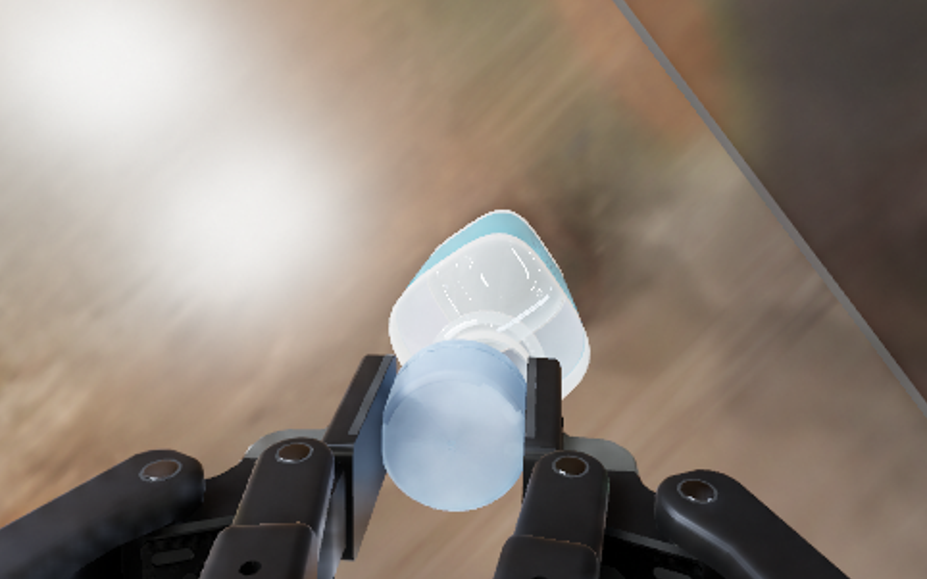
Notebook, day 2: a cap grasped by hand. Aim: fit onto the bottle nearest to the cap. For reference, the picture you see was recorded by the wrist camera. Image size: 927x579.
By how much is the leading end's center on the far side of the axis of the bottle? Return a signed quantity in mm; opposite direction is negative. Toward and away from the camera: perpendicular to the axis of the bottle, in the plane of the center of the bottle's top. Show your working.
Leading end at (460, 404), bottle at (483, 393)
Gap along the axis ≈ 16.9 mm
Pushed straight on, it lands at (465, 380)
Its miss has a component of 10.2 px nearer to the camera
Scale that way ≈ 4.15 px/mm
Offset = 10.2 / 4.15 = 2.5 mm
Answer: -2.5

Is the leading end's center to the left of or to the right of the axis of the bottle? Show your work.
Leading end at (460, 404), bottle at (483, 393)
Gap along the axis ≈ 16.9 mm
Pushed straight on, it lands at (465, 380)
Its miss has a component of 19.9 px to the left
Scale that way ≈ 4.14 px/mm
Offset = 19.9 / 4.14 = 4.8 mm
Answer: Left

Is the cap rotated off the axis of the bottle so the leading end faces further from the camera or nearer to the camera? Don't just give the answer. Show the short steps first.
Leading end at (460, 404)
10 mm back along its center line: (455, 429)
If it were straight, that would be at (457, 422)
The difference has a component of 7.6 px further from the camera
At about 4.88 px/mm, that's 7.6 / 4.88 = 1.6 mm
Its tail end leans asin(1.6 / 10) = 9° that way, so its leading end points nearer to the camera
Answer: Nearer
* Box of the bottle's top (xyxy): [428, 338, 538, 448]
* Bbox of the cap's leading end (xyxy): [390, 337, 531, 470]
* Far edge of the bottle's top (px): (475, 448)
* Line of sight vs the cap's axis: 29°
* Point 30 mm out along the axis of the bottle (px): (477, 443)
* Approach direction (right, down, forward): [0.00, 0.00, 1.00]
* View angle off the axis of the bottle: 19°
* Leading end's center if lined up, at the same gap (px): (480, 419)
